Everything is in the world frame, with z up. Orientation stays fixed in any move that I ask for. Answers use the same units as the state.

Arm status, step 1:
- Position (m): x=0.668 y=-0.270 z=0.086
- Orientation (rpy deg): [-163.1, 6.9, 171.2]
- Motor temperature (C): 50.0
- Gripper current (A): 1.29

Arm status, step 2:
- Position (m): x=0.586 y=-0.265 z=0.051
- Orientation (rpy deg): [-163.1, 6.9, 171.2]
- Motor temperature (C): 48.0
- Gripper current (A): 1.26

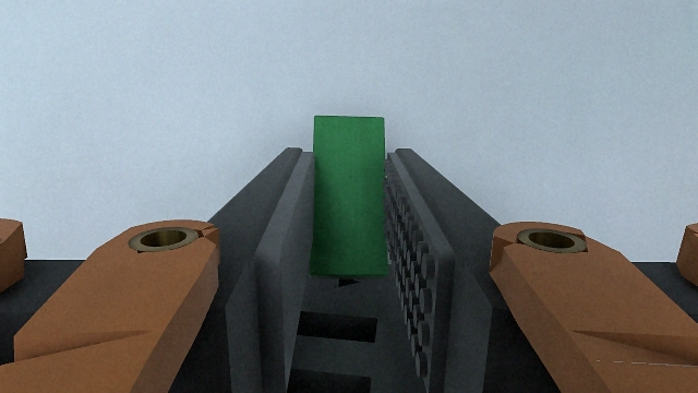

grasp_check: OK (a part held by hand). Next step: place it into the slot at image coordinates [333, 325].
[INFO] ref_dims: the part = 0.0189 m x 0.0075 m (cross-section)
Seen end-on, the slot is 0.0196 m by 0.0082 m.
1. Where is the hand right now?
x=0.586 y=-0.265 z=0.051
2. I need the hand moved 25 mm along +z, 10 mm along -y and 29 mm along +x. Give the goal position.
x=0.615 y=-0.275 z=0.076
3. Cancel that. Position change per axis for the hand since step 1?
x=-0.082 y=0.005 z=-0.035
